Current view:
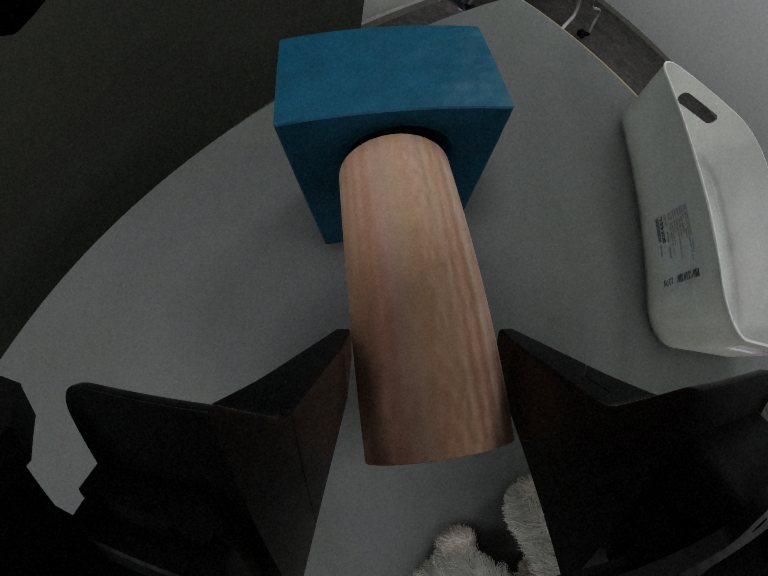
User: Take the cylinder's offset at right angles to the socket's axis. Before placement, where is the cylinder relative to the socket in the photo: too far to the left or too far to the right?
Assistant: It's too far to the left.

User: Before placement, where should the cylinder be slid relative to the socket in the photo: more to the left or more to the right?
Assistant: It should be slid more to the right.

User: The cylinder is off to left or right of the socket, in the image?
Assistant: Left

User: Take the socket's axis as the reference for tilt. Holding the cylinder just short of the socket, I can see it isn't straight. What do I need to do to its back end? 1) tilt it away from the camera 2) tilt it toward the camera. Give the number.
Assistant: 1

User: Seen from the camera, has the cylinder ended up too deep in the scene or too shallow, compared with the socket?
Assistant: Too shallow

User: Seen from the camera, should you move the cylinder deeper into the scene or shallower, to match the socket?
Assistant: Deeper

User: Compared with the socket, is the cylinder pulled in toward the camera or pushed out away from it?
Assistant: Pulled in
